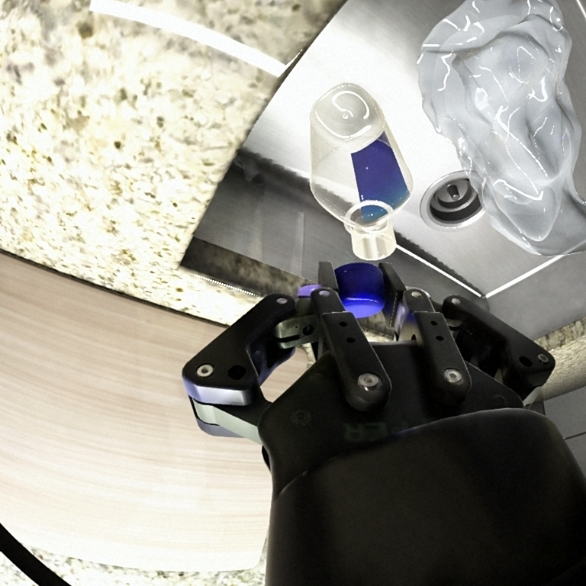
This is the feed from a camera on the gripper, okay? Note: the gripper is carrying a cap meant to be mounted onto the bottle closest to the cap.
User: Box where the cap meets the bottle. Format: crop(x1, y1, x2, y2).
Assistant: crop(280, 200, 430, 350)
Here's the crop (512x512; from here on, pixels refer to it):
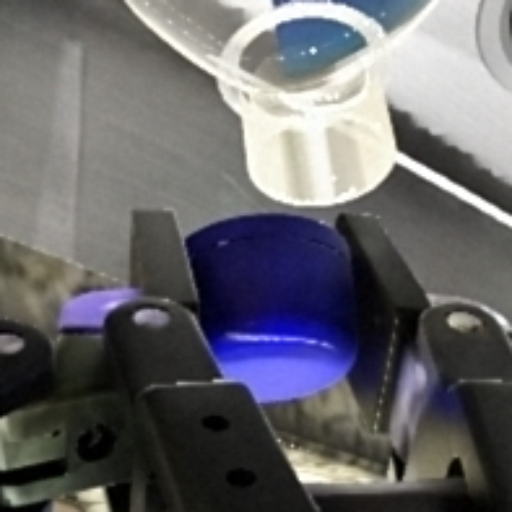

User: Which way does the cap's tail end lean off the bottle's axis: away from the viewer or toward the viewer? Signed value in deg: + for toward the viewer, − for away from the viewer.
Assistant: -4

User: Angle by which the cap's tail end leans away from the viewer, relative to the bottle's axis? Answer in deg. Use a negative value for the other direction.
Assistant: 4

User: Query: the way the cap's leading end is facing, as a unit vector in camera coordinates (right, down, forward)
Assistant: [0.02, -0.89, 0.45]

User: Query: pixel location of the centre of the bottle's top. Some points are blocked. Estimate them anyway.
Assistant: (322, 160)

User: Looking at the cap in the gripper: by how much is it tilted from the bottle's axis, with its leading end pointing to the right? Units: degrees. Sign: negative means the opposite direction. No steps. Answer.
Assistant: 0

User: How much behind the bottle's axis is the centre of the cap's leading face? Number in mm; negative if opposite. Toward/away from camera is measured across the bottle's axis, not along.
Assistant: 5.1

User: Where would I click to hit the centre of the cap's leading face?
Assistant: (258, 261)

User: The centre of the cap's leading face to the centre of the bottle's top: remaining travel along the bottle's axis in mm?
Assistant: 15.2 mm

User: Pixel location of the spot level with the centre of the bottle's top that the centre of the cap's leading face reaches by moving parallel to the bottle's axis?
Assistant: (251, 188)
